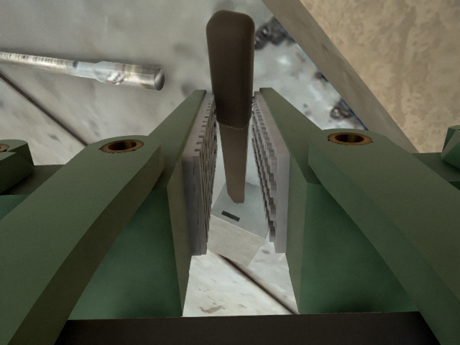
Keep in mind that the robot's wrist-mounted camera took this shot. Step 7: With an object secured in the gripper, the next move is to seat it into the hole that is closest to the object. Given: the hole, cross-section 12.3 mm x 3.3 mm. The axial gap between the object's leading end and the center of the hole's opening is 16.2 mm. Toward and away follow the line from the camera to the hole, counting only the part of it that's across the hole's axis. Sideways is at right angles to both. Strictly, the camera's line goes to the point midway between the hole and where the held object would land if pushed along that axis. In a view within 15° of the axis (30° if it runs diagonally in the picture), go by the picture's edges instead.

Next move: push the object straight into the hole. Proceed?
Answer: Not yet. Tilt the object's back end 11° right and 15° away from the camera, pivoting on its leading end. Shift the object 0.7 mm away from the camera. Then guide it straight in.
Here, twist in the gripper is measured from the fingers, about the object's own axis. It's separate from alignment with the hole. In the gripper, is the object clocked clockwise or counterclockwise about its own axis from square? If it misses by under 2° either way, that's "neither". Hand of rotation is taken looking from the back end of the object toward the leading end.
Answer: clockwise
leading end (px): (236, 202)
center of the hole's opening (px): (230, 216)
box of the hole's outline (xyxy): [221, 210, 240, 221]
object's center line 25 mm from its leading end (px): (235, 182)
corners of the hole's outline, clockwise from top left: (222, 210), (240, 218), (238, 221), (221, 214)
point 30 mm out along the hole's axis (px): (243, 188)
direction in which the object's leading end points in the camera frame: [0.03, 0.51, 0.86]
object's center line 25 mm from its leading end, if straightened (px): (247, 176)
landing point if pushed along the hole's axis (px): (229, 216)
